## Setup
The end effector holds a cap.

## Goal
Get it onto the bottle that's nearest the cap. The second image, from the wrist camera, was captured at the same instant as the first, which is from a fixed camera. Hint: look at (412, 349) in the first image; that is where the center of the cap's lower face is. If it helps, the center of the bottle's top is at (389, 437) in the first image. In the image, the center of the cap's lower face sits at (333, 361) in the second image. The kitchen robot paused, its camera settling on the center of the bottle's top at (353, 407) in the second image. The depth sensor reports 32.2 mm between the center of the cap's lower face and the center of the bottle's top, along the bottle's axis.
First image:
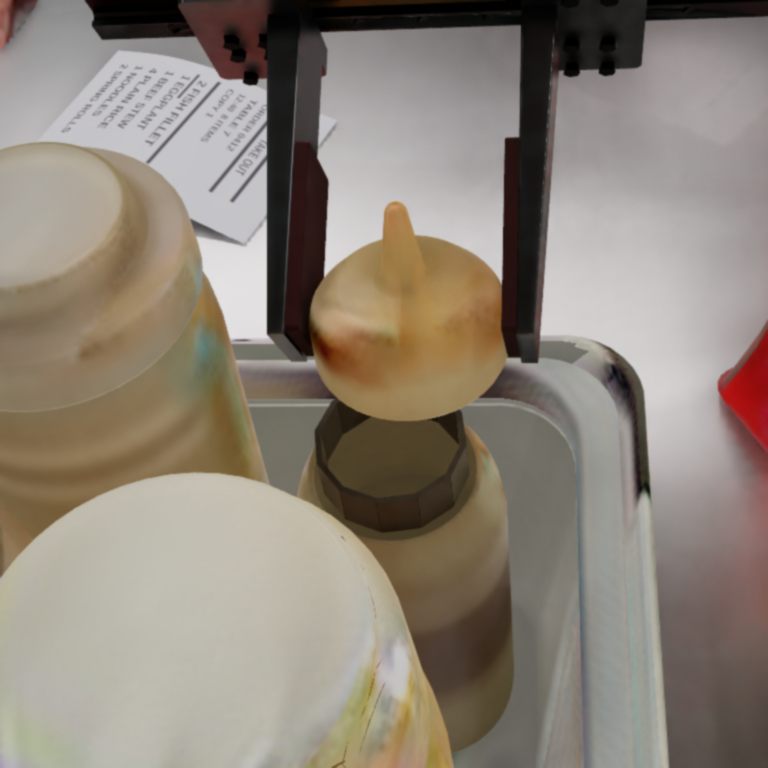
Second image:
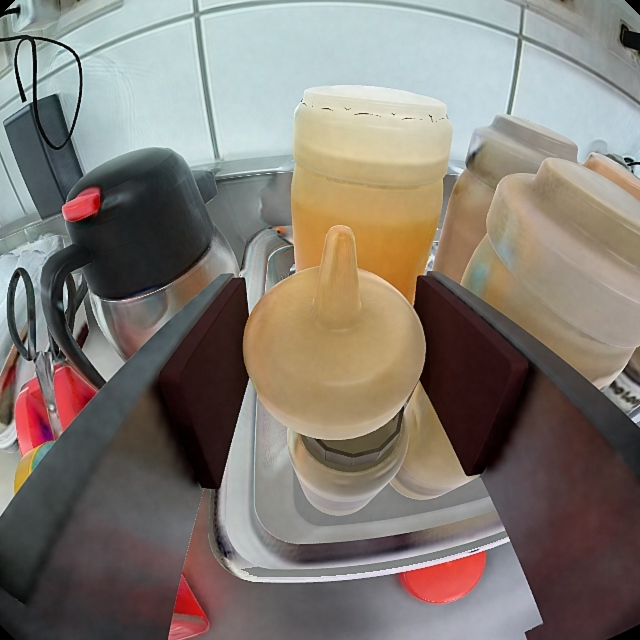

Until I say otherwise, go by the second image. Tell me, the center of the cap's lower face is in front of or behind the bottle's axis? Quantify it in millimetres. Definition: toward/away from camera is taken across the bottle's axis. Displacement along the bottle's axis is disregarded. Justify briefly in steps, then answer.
The second image: lower end at (333, 361), bottle at (353, 407)
The first image: lower end at (412, 349), bottle at (389, 437)
Let g be the gap along the axis, d the offset away from the second image's camera, and s the offset to the right in the second image
s ≈ -7.3 mm
In the second image it looks 10.9 mm out along the axis: 0.43 g + 0.9 d + 0.07 s = 10.9
In the first image it looks 18.3 mm out along the axis: 0.57 g - 0.76 d + 0.3 s = 18.3
Solving: g = 32.3 mm, d = -2.7 mm
Answer: in front, 2.7 mm

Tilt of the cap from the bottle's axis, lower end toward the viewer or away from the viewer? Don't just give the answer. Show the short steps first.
Lower end at (333, 361)
30 mm back along its center line: (338, 279)
If it were straight, that would be at (335, 271)
The difference has a component of 8.1 px toward the viewer
At about 3.53 px/mm, that's 8.1 / 3.53 = 2.3 mm
Its upper end leans asin(2.3 / 30) = 4° that way, so its lower end points away from the viewer
Answer: away

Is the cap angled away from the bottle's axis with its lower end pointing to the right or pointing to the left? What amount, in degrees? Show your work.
Lower end at (333, 361)
30 mm back along its center line: (338, 279)
If it were straight, that would be at (335, 271)
The difference has a component of 4.1 px to the right
At about 5.46 px/mm, that's 4.1 / 5.46 = 0.8 mm
Its upper end leans asin(0.8 / 30) = 2° that way, so its lower end points to the left
Answer: left, 2°
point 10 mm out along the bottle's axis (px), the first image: (386, 413)
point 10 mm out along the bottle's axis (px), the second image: (355, 394)
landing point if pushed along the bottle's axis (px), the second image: (331, 412)
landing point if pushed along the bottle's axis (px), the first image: (422, 433)
